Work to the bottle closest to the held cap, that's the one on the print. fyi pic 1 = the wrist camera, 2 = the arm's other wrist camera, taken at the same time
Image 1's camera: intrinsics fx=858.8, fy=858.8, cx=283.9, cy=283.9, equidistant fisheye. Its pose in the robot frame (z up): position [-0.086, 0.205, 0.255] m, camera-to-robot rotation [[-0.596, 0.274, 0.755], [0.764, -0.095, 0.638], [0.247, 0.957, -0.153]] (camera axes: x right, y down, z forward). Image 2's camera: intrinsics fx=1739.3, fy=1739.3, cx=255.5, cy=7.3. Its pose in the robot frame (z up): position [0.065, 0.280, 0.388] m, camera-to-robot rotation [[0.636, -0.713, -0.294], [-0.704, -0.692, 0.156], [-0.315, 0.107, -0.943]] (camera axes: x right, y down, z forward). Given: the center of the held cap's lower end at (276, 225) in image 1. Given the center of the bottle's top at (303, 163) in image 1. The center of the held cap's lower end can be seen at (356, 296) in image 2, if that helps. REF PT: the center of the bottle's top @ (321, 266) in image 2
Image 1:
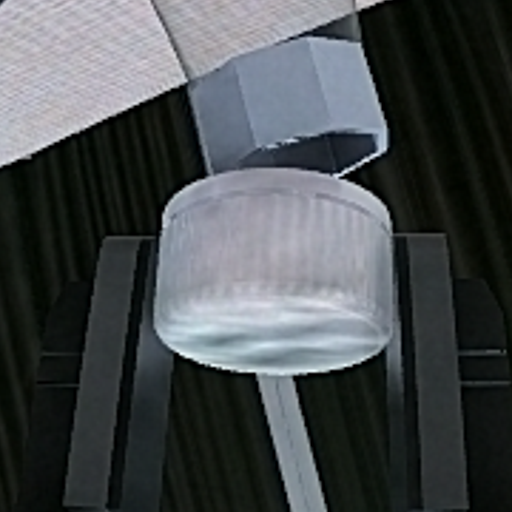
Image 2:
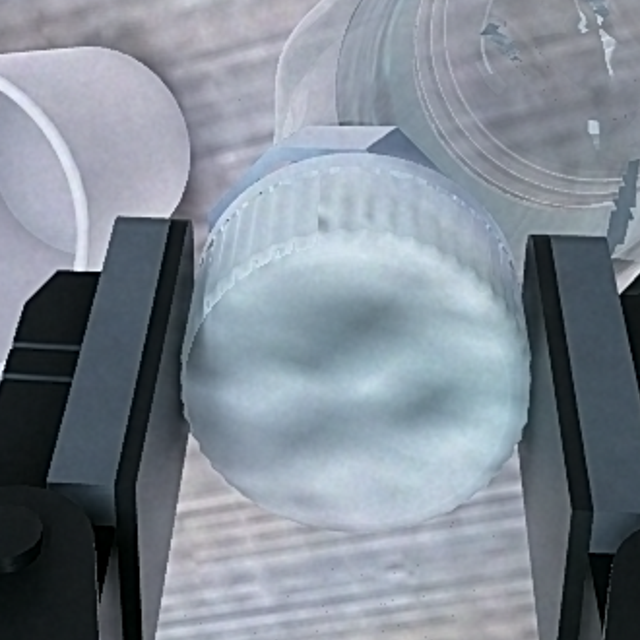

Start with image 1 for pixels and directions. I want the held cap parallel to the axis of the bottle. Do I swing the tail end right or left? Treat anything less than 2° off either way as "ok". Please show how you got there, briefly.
Leading end at (276, 225)
10 mm back along its center line: (275, 292)
If it were straight, that would be at (294, 295)
The difference has a component of 17.8 px left
At about 7.44 px/mm, that's 17.8 / 7.44 = 2.4 mm
Its tail end leans asin(2.4 / 10) = 14° that way, so its leading end points right
Answer: Right
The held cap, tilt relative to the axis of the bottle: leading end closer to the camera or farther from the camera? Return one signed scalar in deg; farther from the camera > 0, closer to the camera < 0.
16
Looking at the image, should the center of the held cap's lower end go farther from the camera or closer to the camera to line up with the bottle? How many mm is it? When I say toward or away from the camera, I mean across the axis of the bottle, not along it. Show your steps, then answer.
Image 1: leading end at (276, 225), bottle at (303, 163)
Image 2: leading end at (356, 296), bottle at (321, 266)
Let g be the gap along the axis, d the offset away from image 1's camera, and s the offset to the right in image 1
s ≈ -5.8 mm
In image 1 it looks 7.3 mm out along the axis: 0.96 g + 0.28 d + 0.01 s = 7.3
In image 2 it looks -0.6 mm out along the axis: 0.37 g - 0.64 d + 0.67 s = -0.6
Solving: g = 7.8 mm, d = -0.6 mm
Answer: Farther, 0.6 mm
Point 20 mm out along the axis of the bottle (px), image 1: (340, 300)
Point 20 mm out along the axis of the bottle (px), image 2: (261, 320)
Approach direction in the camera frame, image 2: [0.32, -0.11, 0.94]
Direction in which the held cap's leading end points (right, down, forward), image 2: [0.07, -0.37, 0.93]
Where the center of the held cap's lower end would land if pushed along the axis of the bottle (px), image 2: (376, 276)
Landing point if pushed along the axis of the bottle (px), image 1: (263, 173)
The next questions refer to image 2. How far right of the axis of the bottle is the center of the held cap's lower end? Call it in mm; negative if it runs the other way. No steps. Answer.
5.8
